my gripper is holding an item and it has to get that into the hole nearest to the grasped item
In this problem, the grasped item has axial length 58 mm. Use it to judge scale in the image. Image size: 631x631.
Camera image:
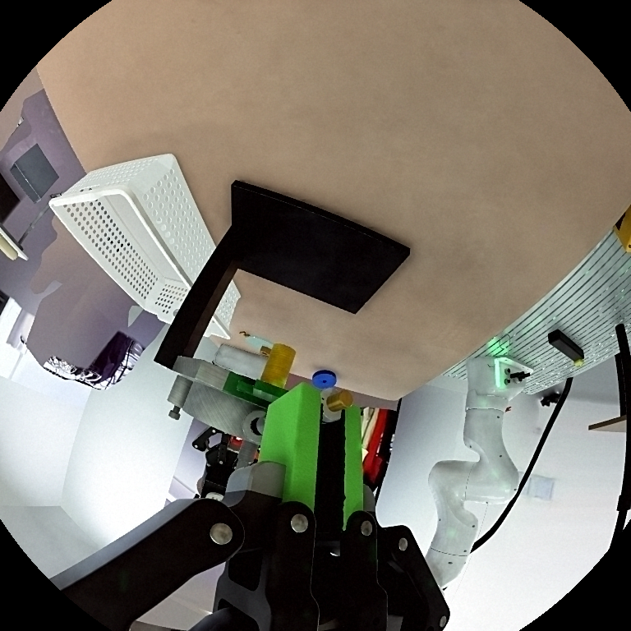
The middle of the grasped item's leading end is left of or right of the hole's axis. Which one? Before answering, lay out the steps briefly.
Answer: Leading end at [265, 426], hole at [259, 426]
Gap along the axis ≈ 26.9 mm
Pushed straight in, it lands at [262, 425]
Its miss has a component of 3.5 px right
Scale that way ≈ 1.68 px/mm
Offset = 3.5 / 1.68 = 2.1 mm
Answer: right

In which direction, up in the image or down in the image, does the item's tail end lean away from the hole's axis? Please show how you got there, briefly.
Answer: Leading end at [265, 426]
50 mm back along its center line: [331, 404]
If it were straight, that would be at [273, 427]
The difference has a component of 24.7 px up in the image
At about 3.01 px/mm, that's 24.7 / 3.01 = 8.2 mm
Its tail end leans asin(8.2 / 50) = 9° that way, so its leading end points down in the image
Answer: up

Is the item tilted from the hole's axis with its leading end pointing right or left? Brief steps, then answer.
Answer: Leading end at [265, 426]
50 mm back along its center line: [331, 404]
If it were straight, that would be at [273, 427]
The difference has a component of 60.2 px right
At about 3.02 px/mm, that's 60.2 / 3.02 = 19.9 mm
Its tail end leans asin(19.9 / 50) = 23° that way, so its leading end points left
Answer: left

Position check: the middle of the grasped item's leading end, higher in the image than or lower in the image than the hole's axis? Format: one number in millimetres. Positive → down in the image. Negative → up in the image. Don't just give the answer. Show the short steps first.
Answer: Leading end at [265, 426], hole at [259, 426]
Gap along the axis ≈ 26.9 mm
Pushed straight in, it lands at [262, 425]
Its miss has a component of 0.8 px up in the image
Scale that way ≈ 1.64 px/mm
Offset = 0.8 / 1.64 = 0.5 mm
Answer: -0.5

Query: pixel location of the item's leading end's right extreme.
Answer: [274, 427]
